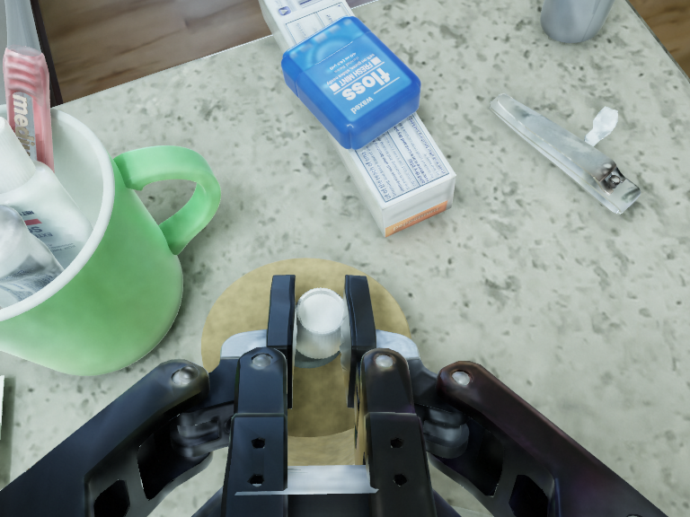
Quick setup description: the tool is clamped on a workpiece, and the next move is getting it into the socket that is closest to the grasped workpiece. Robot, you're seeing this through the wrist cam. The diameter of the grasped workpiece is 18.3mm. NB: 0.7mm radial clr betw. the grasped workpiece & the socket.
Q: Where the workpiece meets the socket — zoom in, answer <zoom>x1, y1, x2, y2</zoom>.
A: <zoom>250, 250, 400, 400</zoom>
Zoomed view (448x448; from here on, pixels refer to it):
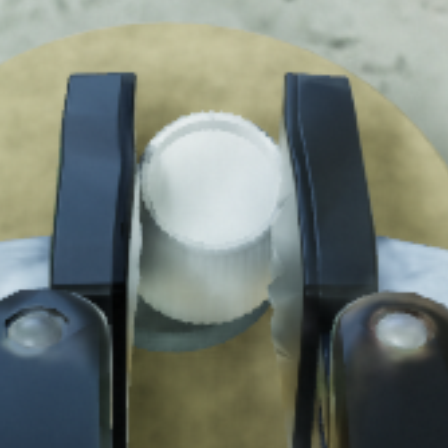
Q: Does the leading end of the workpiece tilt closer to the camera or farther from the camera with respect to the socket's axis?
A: Farther
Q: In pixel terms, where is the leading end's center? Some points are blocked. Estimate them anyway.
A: (204, 246)
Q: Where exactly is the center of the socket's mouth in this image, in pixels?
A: (174, 257)
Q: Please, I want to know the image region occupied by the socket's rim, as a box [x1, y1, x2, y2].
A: [85, 184, 262, 333]
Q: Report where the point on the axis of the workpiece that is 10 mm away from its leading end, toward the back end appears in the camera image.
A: (208, 213)
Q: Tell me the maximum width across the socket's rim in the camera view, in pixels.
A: 178
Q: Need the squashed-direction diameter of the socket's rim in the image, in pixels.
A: 149
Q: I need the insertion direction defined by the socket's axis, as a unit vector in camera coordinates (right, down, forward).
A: [-0.07, 0.65, 0.76]
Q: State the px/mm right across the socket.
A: 9.1
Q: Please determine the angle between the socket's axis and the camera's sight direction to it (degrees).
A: 33
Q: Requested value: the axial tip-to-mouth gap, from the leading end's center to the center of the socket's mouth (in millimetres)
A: 3.2
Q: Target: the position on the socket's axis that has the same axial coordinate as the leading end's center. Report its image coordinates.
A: (174, 241)
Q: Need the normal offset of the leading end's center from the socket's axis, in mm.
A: 3.3
